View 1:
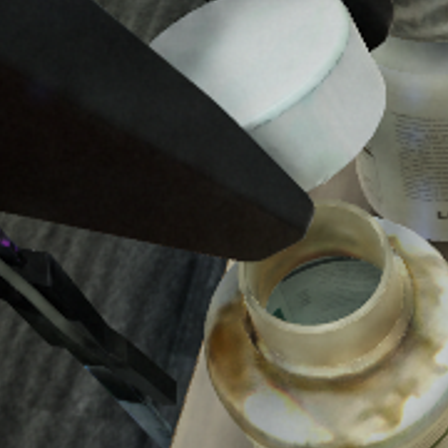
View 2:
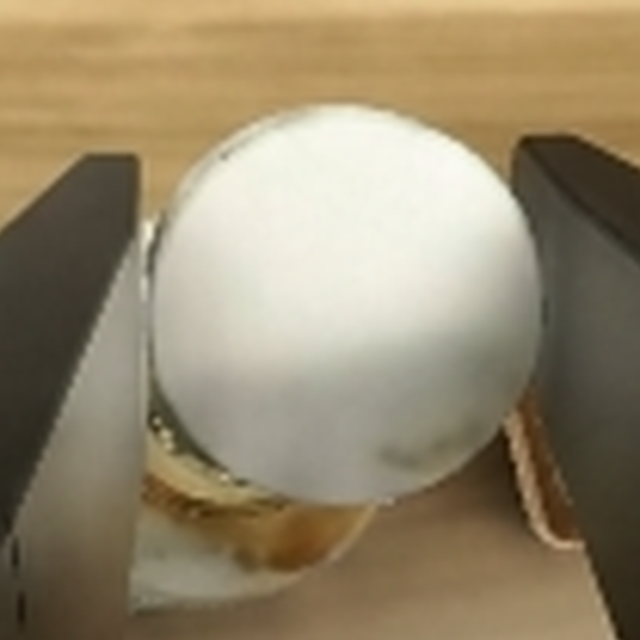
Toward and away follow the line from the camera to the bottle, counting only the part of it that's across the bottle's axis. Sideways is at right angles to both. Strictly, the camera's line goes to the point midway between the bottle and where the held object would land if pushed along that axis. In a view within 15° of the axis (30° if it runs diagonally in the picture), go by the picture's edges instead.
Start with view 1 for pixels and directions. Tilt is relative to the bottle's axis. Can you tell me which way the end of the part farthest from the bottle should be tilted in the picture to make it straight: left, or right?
Right
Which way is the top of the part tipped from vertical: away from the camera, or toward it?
away
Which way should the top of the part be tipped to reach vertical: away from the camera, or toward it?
toward
